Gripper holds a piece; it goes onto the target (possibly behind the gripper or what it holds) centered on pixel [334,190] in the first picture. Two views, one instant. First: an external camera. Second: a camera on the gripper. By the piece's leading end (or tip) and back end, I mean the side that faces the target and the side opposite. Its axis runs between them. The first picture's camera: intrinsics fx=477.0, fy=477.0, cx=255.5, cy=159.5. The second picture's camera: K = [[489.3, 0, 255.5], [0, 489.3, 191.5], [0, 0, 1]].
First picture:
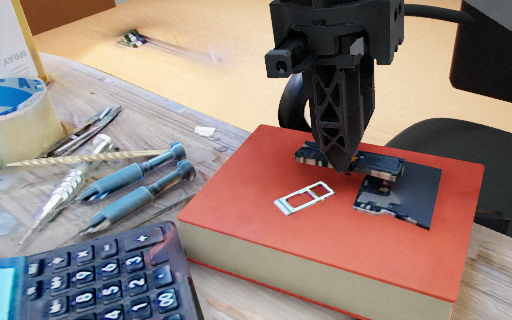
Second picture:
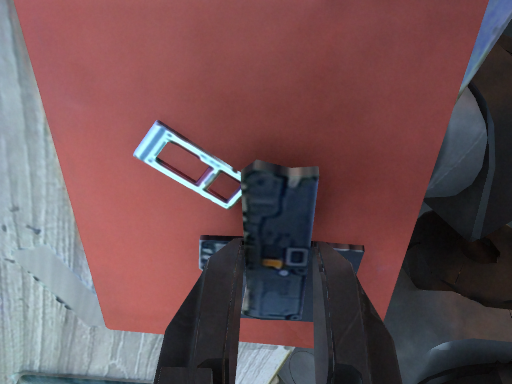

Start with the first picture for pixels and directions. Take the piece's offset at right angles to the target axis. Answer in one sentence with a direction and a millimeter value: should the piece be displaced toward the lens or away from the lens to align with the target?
It should be displaced 10.5 mm toward the lens.
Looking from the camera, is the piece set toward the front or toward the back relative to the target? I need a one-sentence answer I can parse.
It is set toward the back.
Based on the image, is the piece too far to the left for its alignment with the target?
No
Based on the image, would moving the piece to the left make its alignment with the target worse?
No
